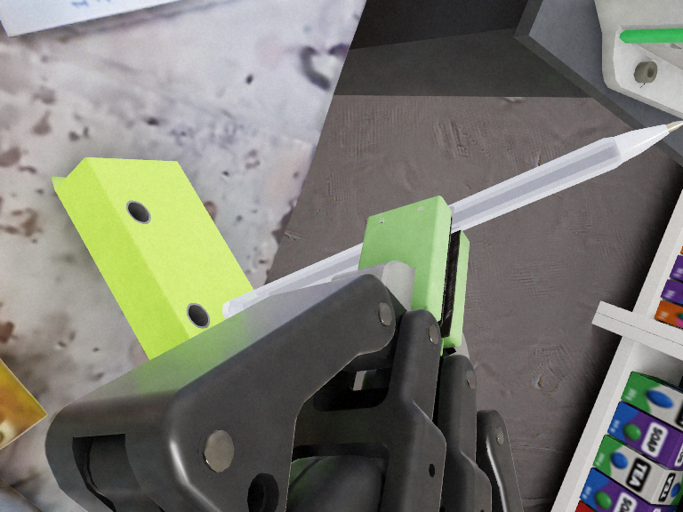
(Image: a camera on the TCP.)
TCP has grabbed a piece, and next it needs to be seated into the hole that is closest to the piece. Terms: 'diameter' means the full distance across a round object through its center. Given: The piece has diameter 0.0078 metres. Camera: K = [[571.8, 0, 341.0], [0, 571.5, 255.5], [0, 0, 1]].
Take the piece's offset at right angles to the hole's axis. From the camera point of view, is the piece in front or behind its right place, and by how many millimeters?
In front, 4 mm
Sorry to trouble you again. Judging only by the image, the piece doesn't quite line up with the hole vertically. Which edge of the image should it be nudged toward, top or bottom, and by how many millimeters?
Top, 6 mm
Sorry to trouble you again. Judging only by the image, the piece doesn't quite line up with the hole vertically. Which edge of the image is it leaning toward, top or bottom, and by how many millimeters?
Bottom, 6 mm
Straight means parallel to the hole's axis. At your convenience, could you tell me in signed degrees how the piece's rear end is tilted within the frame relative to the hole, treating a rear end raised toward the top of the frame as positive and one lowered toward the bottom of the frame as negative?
-10.9°
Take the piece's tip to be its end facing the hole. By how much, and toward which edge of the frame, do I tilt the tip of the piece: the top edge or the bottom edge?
10.9° toward the bottom edge
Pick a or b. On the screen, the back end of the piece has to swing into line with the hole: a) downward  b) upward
b
